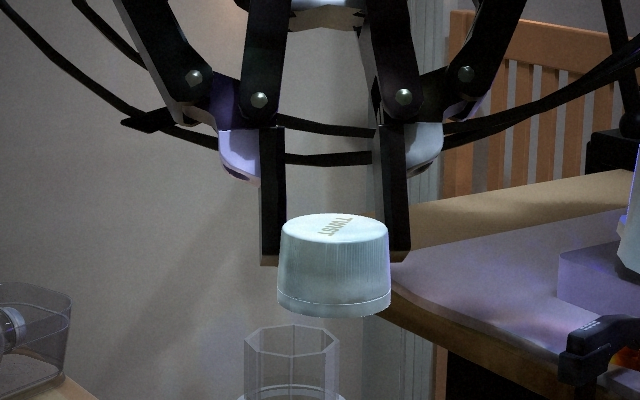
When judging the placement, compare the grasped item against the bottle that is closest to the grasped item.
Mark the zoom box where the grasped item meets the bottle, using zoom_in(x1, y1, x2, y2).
zoom_in(160, 90, 470, 400)
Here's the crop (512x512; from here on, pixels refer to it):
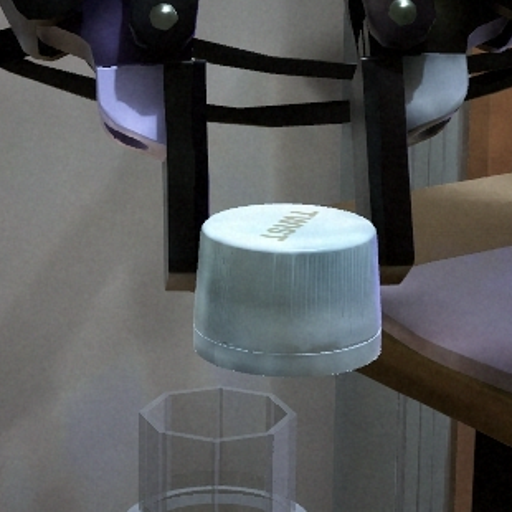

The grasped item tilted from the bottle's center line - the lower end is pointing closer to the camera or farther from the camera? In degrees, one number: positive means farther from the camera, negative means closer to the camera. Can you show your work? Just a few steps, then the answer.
If it were straight, the grasped item would be seen about 71° from end-on
It's seen about 71° from end-on
Its top leans 71 - 71 = 0°
=> 0

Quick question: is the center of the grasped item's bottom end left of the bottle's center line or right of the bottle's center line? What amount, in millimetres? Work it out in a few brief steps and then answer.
Lower end at (287, 345), bottle at (218, 412)
Gap along the axis ≈ 9.9 mm
Pushed straight on, it lands at (286, 400)
Its miss has a component of 67.5 px right
Scale that way ≈ 5.83 px/mm
Offset = 67.5 / 5.83 = 11.6 mm
=> 11.6 mm right

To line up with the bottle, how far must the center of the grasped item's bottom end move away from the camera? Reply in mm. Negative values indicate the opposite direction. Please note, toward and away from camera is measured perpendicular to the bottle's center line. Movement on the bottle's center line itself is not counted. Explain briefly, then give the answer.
Lower end at (287, 345), bottle at (218, 412)
Gap along the axis ≈ 9.9 mm
Pushed straight on, it lands at (286, 400)
Its miss has a component of 13.4 px farther from the camera
Scale that way ≈ 2.07 px/mm
Offset = 13.4 / 2.07 = 6.5 mm
=> -6.5
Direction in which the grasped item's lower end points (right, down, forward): [-0.02, 0.97, 0.26]
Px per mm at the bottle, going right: 5.9
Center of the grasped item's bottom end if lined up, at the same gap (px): (218, 357)
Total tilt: 0°
